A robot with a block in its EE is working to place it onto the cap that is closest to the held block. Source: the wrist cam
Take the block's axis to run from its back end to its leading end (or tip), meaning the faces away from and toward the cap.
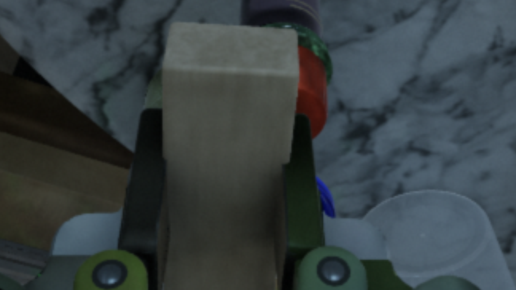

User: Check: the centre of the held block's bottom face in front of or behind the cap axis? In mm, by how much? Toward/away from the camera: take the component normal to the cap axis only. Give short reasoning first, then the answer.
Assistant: Leading end at (226, 160), cap at (282, 118)
Gap along the axis ≈ 22.2 mm
Pushed straight on, it lands at (230, 94)
Its miss has a component of 23.2 px toward the viewer
Scale that way ≈ 2.95 px/mm
Offset = 23.2 / 2.95 = 7.9 mm
Final answer: 7.9 mm in front
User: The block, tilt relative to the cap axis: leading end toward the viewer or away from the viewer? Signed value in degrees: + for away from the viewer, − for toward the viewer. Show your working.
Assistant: If it were straight, the block would be seen about 47° from end-on
It's seen about 44° from end-on
Its back end leans 47 - 44 = 3° toward the viewer, so its leading end points away from the viewer
Final answer: 3
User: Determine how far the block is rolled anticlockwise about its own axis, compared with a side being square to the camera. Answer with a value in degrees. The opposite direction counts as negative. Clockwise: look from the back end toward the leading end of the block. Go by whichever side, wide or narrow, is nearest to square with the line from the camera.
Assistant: -1
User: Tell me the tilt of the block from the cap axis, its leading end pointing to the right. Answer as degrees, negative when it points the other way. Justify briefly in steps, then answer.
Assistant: Leading end at (226, 160)
10 mm back along its center line: (225, 194)
If it were straight, that would be at (224, 195)
The difference has a component of 0.8 px to the right
At about 4.69 px/mm, that's 0.8 / 4.69 = 0.2 mm
Its back end leans asin(0.2 / 10) = 1° that way, so its leading end points to the left
Final answer: -1
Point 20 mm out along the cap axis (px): (283, 178)
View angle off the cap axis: 44°
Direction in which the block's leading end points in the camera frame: [-0.02, -0.56, 0.83]
